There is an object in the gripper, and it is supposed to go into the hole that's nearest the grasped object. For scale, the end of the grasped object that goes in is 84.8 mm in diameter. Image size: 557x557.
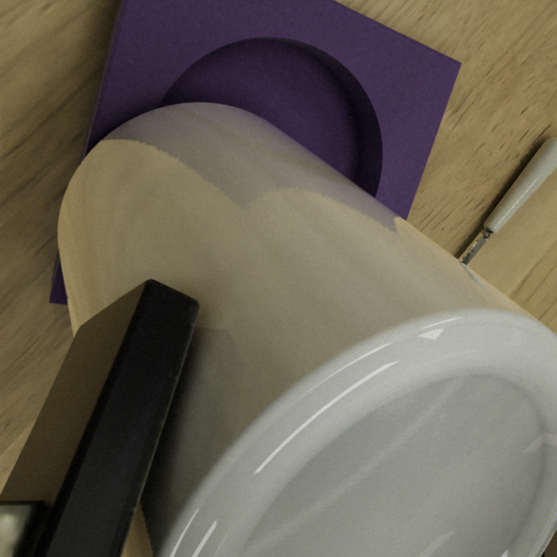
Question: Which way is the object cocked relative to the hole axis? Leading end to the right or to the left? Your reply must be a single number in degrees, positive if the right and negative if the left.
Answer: -1

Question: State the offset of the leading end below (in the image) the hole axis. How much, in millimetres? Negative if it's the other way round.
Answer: 18.0

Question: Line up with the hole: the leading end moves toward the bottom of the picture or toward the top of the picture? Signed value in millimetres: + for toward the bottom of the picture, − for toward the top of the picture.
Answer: -18.0

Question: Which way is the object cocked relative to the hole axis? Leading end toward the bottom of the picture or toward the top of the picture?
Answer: Up
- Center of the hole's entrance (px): (275, 168)
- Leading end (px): (203, 231)
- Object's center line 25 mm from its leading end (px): (222, 259)
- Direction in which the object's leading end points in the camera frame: [-0.47, -0.32, 0.82]
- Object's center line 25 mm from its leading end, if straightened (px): (220, 256)
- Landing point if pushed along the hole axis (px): (201, 228)
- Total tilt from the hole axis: 2 deg
